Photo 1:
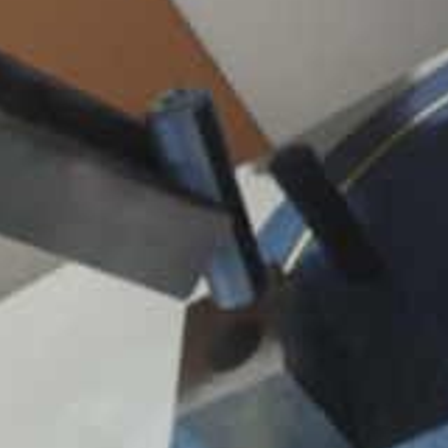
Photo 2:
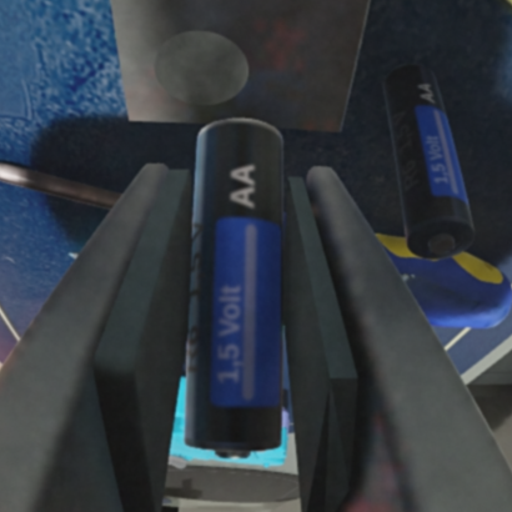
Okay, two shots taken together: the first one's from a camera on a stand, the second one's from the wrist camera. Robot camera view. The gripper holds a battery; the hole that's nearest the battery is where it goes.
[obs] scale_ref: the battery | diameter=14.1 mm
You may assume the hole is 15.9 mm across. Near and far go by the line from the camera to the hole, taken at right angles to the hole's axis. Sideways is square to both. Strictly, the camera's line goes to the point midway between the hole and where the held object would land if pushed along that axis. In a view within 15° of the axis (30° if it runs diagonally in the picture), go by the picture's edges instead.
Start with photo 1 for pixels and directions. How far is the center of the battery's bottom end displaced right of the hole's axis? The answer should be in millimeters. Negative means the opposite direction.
9.7
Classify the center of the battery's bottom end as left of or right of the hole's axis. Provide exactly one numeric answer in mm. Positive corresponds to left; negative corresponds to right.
-9.7
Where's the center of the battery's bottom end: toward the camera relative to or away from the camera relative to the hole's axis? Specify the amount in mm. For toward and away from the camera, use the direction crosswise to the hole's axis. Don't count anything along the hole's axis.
away, 3.3 mm
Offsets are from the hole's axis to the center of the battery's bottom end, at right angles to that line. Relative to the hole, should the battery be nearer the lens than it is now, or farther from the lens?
Nearer
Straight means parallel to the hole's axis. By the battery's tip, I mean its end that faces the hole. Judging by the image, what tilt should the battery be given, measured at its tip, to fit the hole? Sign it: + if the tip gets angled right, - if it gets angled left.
17°
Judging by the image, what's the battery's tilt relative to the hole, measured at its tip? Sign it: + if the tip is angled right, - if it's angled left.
-17°
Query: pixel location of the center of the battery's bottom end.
(240, 290)
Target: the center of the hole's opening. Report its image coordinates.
(234, 345)
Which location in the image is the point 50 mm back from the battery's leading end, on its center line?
(173, 93)
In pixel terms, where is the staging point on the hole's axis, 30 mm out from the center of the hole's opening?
(157, 259)
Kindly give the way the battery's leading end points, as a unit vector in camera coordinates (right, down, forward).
[0.29, 0.83, 0.47]
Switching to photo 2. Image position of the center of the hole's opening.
(200, 69)
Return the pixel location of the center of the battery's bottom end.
(240, 136)
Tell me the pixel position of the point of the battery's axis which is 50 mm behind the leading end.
(232, 454)
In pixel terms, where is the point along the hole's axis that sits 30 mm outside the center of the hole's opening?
(177, 212)
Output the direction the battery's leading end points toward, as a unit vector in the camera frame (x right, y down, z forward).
[0.02, -0.95, 0.30]
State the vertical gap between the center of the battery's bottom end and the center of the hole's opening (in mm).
8.2 mm
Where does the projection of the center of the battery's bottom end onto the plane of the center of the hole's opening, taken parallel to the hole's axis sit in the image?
(242, 104)
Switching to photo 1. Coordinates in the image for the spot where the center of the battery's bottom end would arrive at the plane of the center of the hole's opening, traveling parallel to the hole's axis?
(259, 312)
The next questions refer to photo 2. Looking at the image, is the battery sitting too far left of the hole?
No
